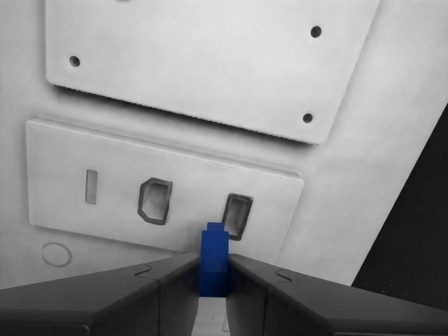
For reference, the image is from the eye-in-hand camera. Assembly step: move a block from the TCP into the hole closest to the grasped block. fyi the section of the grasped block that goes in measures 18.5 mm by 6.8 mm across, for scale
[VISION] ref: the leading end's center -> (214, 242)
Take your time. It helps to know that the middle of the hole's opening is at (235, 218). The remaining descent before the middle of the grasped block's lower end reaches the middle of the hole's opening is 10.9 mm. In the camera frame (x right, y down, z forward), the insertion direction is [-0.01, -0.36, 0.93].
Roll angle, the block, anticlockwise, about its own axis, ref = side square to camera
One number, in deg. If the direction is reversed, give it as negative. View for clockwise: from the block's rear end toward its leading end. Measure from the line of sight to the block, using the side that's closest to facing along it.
0
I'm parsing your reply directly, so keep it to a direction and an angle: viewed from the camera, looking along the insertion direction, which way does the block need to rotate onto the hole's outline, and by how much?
clockwise 10°
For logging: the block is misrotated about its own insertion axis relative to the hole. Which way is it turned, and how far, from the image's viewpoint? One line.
counterclockwise 10 degrees
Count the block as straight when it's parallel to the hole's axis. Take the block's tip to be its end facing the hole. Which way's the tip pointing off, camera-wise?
Away from the camera.
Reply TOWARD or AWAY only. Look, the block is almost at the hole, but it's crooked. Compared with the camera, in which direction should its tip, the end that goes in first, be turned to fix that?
TOWARD
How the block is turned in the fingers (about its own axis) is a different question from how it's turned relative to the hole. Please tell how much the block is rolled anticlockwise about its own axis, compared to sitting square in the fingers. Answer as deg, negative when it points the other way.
0
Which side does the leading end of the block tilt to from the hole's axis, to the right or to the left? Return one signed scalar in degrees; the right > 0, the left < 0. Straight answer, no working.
0
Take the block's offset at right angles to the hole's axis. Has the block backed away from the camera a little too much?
Yes
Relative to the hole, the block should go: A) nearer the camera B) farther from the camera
A
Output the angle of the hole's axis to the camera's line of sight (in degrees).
32
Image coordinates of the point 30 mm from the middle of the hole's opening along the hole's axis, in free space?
(239, 264)
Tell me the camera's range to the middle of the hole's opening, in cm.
12.2 cm
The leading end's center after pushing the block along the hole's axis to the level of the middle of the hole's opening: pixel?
(215, 227)
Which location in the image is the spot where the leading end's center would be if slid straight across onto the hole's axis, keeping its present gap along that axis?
(236, 232)
